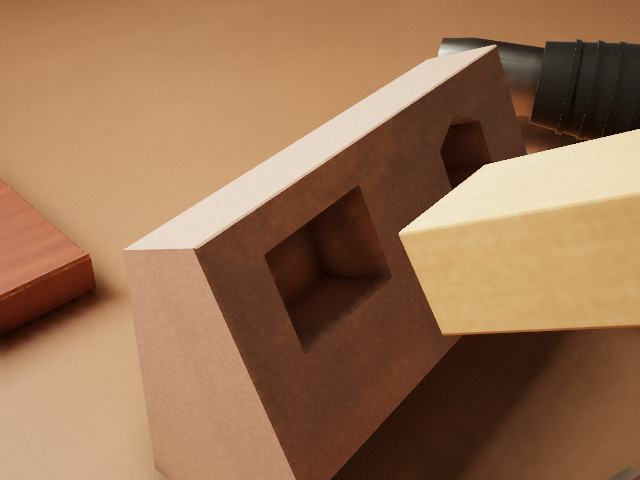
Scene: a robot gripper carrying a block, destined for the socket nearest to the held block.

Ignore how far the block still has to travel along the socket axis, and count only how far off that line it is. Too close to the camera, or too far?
Too close.
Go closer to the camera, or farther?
Farther.
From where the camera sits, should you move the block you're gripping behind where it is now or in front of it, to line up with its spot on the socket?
Behind
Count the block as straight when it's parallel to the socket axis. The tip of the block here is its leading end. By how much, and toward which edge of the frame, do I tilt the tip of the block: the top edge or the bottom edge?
5.6° toward the top edge
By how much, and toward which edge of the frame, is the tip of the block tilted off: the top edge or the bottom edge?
5.6° toward the bottom edge
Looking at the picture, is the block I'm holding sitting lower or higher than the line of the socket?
higher
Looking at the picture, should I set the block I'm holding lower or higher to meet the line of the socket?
lower
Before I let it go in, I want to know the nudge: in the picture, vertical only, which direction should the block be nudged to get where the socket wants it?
Down
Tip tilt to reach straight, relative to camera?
4.0° toward the camera.
